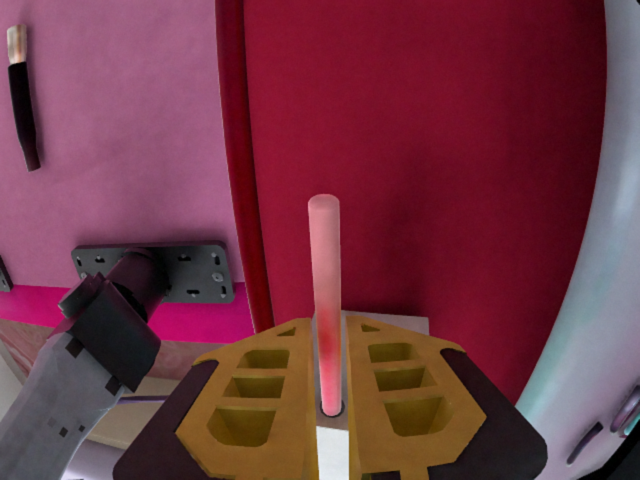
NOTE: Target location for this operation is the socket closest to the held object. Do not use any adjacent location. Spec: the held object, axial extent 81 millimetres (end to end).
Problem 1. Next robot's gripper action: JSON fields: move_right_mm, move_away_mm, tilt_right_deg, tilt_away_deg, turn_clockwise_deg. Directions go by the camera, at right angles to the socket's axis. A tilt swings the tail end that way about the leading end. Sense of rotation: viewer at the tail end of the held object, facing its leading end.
{"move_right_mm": 0.2, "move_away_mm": 2.4, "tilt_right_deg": 0, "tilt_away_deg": 1, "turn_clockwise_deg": 0}
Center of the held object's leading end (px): [331, 408]
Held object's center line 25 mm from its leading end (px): [330, 367]
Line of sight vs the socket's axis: 34°
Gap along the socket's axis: 2 mm
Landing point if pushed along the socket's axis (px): [331, 411]
